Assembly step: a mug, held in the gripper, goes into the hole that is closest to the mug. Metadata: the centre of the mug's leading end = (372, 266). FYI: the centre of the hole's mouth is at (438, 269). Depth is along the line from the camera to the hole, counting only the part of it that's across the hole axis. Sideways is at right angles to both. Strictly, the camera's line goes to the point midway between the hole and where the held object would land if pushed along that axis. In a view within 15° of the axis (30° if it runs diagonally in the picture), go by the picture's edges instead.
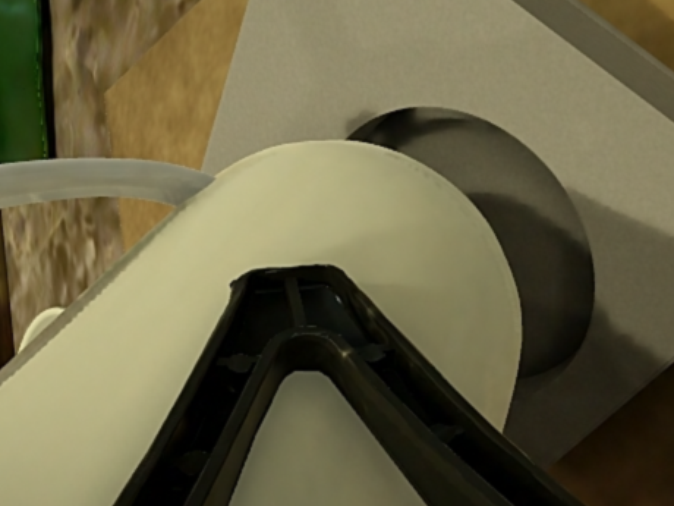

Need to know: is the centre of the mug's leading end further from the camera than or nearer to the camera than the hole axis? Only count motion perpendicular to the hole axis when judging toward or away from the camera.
further

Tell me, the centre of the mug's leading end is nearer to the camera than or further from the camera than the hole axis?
further

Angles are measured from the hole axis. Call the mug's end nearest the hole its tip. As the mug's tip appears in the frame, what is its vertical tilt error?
Tip tilted up

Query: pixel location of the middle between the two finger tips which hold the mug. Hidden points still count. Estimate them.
(294, 443)

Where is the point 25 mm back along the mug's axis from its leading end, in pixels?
(325, 343)

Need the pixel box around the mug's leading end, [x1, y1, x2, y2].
[246, 138, 511, 365]

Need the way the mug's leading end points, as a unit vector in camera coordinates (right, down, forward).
[0.37, -0.68, 0.64]

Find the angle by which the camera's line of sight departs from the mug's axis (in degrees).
47

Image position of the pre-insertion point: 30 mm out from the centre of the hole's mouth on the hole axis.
(368, 323)

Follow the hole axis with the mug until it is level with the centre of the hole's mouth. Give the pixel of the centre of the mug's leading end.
(406, 244)

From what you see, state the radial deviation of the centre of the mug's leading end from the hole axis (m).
0.0101
